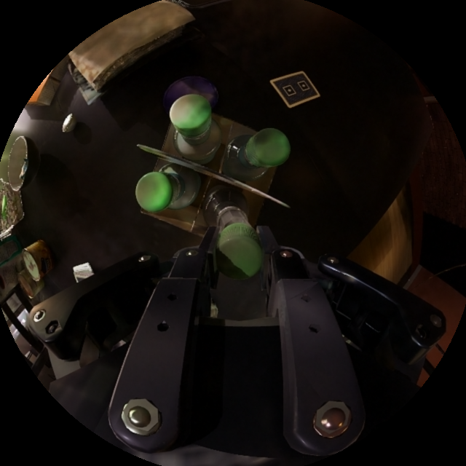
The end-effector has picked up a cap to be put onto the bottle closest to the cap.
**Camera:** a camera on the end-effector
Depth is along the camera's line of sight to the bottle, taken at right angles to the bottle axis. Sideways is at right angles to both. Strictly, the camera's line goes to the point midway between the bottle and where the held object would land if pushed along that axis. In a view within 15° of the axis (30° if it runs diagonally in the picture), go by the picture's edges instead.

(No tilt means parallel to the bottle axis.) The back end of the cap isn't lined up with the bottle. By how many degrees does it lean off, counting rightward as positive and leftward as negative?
-9°
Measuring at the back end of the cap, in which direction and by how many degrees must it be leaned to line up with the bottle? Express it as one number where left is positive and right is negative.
-9°
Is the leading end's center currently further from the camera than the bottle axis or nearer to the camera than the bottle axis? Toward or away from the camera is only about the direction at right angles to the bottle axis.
further
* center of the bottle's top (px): (236, 231)
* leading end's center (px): (239, 242)
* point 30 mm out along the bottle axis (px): (246, 250)
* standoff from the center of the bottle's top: 8.8 mm
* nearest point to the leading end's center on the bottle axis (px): (238, 235)
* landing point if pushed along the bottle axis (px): (236, 237)
